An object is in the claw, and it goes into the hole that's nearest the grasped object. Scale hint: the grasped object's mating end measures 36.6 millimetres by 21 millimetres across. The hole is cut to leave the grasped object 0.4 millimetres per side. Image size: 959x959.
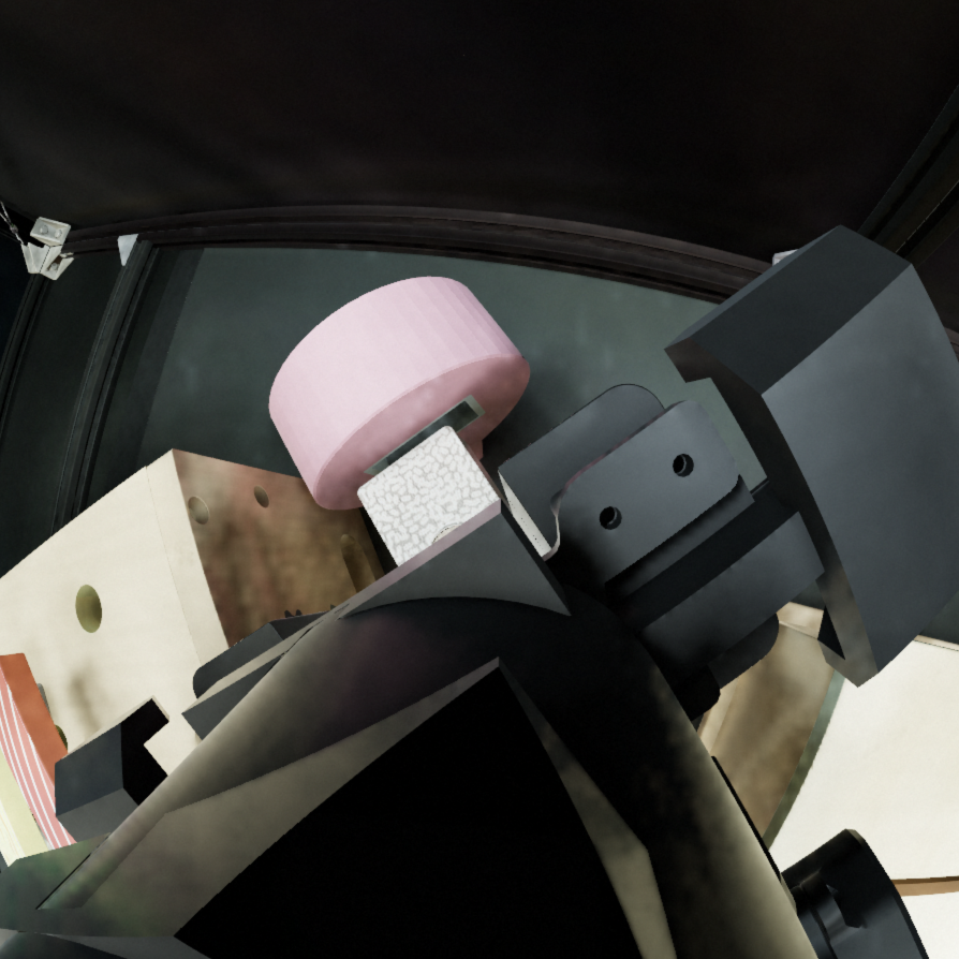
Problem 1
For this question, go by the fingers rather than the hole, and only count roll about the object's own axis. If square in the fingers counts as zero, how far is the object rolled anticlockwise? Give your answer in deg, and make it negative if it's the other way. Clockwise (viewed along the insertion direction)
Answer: -1
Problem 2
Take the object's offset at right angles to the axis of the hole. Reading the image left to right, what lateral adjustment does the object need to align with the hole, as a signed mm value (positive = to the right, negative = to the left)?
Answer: +8 mm
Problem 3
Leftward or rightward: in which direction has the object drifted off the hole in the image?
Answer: Leftward
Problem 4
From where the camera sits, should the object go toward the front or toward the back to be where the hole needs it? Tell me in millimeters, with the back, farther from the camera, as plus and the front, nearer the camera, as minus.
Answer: +4 mm
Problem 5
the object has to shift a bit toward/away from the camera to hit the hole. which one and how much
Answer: away, 4 mm
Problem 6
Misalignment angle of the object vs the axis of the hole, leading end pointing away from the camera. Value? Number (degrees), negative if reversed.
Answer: 5
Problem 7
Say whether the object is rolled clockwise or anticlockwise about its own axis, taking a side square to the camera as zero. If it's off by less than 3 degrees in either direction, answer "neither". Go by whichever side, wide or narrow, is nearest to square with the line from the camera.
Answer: Anticlockwise
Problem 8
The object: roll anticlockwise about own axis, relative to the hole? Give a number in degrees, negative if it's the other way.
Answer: -1
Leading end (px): [412, 464]
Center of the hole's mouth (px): [427, 440]
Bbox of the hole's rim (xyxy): [371, 400, 478, 476]
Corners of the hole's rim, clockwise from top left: [371, 467], [465, 400], [478, 416], [394, 476]
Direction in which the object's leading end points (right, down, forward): [-0.50, -0.79, 0.35]
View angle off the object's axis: 67 degrees
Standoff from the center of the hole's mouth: 5 mm
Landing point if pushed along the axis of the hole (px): [404, 451]
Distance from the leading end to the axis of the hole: 9 mm
